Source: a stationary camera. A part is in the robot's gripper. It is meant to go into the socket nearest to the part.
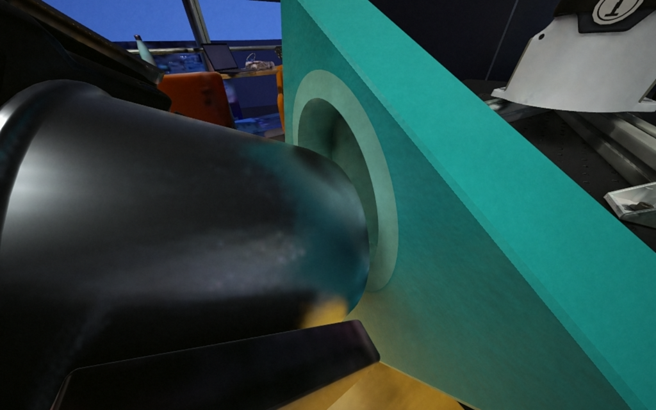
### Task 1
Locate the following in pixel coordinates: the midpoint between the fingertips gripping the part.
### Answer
(303, 237)

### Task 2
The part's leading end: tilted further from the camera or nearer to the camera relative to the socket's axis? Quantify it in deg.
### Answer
11° further

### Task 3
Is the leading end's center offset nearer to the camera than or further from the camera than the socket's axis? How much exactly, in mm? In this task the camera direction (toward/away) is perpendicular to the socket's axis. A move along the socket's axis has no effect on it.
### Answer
1.4 mm nearer

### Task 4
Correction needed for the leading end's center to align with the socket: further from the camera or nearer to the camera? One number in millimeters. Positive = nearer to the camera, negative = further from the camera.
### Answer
-1.4

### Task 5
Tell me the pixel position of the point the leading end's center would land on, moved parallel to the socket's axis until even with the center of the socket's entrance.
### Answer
(339, 226)

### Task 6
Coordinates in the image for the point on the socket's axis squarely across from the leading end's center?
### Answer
(309, 195)

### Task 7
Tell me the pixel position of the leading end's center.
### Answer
(322, 232)

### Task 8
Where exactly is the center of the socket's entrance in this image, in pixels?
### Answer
(326, 190)

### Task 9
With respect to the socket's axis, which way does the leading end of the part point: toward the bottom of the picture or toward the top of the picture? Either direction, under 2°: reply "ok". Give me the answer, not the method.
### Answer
Down

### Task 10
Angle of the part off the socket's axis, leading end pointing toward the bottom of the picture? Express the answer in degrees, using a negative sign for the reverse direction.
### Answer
11

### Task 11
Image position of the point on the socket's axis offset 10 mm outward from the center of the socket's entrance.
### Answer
(303, 197)

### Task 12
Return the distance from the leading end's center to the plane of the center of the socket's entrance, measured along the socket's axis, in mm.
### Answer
7.4

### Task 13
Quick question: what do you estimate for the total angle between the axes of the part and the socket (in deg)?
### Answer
16
